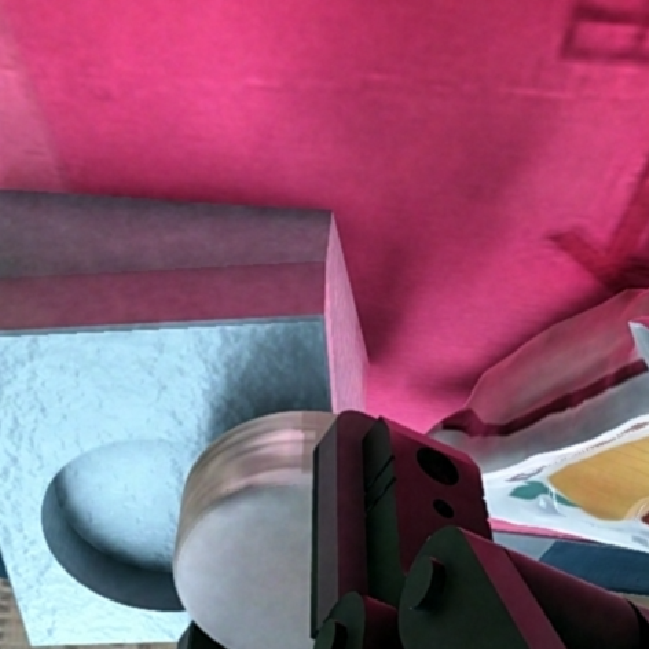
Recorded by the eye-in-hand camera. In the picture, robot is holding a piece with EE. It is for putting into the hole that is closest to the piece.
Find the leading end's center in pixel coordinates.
(307, 509)

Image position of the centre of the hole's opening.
(159, 529)

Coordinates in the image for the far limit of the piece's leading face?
(292, 598)

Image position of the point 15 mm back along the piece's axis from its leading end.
(304, 578)

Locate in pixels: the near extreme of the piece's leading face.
(325, 409)

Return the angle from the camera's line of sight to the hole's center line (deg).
45°

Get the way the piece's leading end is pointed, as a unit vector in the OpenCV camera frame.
[0.03, -0.53, 0.85]

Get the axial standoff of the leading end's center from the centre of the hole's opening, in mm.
10.2 mm

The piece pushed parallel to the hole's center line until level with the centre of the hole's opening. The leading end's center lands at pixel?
(309, 468)

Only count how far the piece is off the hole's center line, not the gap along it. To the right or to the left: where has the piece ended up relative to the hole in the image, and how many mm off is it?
To the right, 24.5 mm

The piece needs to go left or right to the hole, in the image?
Left

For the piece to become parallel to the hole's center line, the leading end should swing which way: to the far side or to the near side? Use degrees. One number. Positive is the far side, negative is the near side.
-1

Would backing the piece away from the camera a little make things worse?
No

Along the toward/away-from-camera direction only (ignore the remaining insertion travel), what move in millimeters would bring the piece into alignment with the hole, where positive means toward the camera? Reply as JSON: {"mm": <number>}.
{"mm": -18.2}

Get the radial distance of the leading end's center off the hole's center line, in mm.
30.5 mm
